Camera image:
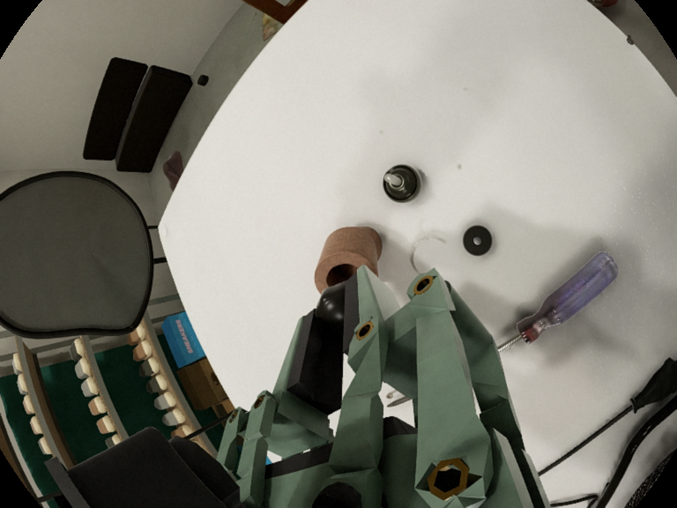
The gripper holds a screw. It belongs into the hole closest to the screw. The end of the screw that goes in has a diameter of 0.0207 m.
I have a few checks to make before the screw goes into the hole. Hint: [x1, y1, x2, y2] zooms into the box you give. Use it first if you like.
[290, 230, 420, 360]
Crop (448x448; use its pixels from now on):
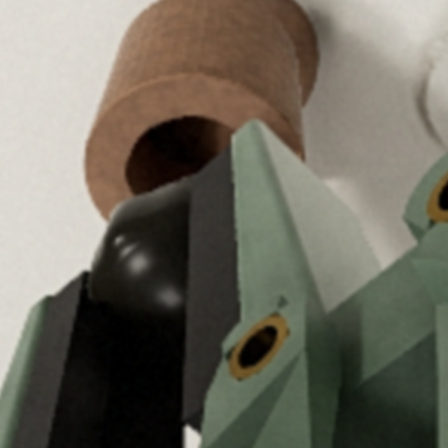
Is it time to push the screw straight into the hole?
No. Swing the screw's back end 7.2 degrees farther from the camera, pivoting on its leading end. Then push it straight in.
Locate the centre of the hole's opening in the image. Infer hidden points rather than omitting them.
[193, 176]
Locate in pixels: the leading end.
[193, 189]
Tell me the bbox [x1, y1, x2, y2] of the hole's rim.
[125, 115, 262, 232]
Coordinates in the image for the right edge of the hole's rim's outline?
[262, 184]
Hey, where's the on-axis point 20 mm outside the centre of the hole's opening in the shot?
[184, 245]
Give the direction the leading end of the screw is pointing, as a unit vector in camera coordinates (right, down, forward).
[0.07, -0.34, 0.94]
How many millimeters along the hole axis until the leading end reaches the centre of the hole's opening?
4 mm
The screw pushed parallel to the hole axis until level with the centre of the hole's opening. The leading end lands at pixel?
[195, 176]
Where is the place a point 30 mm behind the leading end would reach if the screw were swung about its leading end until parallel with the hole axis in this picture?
[178, 305]
